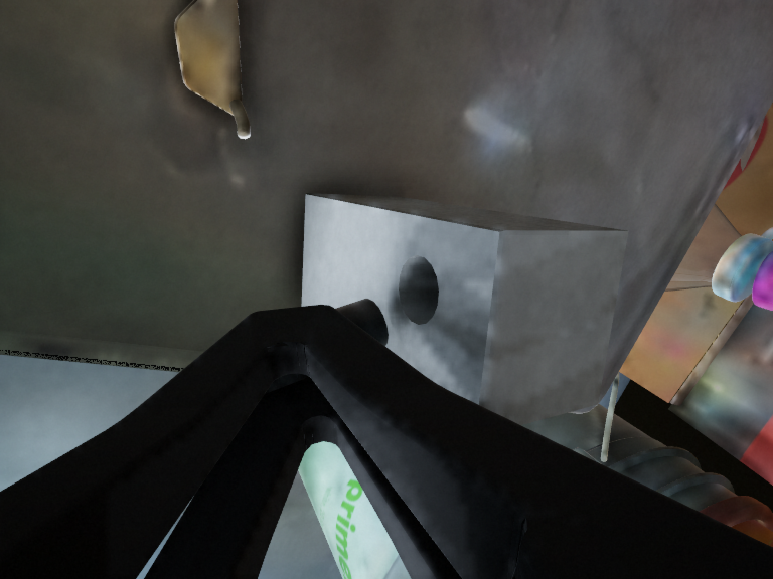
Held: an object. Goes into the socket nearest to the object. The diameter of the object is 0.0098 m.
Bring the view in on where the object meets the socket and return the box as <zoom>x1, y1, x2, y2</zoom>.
<zoom>280, 190, 520, 430</zoom>
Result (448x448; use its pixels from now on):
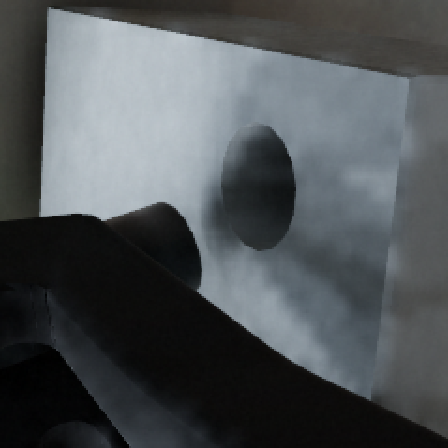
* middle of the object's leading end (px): (179, 247)
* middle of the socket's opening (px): (256, 186)
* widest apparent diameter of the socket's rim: 128 px
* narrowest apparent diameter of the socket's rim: 73 px
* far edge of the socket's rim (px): (221, 191)
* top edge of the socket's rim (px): (250, 122)
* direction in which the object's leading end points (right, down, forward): [0.86, -0.28, 0.43]
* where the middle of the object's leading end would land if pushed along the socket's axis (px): (221, 242)
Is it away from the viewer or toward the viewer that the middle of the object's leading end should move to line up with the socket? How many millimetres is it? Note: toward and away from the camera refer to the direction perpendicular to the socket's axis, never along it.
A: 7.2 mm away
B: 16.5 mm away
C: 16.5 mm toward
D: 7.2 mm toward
D
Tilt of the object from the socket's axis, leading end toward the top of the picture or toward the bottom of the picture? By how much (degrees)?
13 deg up
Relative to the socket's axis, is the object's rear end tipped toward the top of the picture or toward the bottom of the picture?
down
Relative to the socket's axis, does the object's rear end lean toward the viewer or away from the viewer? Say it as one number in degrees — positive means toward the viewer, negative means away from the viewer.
-6
